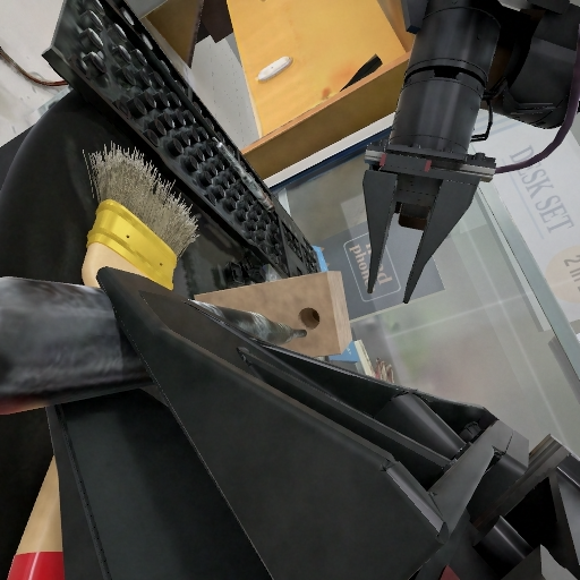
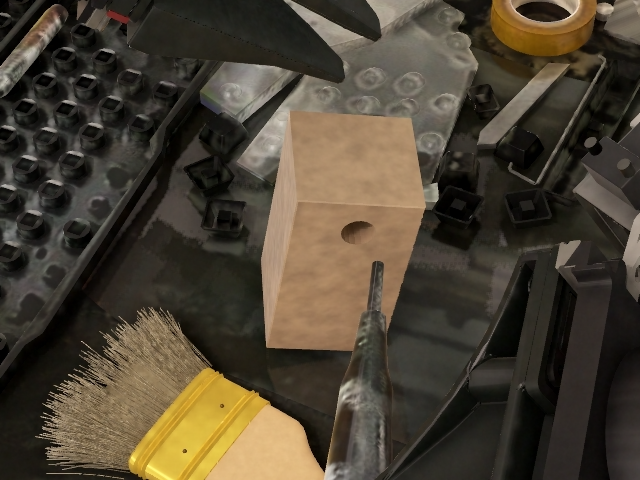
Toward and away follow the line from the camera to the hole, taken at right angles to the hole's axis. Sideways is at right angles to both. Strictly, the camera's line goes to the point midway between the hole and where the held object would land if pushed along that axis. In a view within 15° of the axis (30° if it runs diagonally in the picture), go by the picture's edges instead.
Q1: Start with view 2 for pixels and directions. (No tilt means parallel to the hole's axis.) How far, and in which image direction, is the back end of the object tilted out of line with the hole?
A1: 10° to the left

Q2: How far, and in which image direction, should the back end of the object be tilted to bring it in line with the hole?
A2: 10° to the right

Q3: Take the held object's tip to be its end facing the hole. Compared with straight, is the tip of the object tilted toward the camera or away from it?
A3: The tip is tilted 3° toward the camera.

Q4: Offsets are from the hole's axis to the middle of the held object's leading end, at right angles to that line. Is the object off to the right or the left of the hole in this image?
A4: The right

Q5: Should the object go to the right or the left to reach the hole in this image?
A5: The left

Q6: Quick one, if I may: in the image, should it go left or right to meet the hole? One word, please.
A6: left

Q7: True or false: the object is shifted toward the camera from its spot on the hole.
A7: False
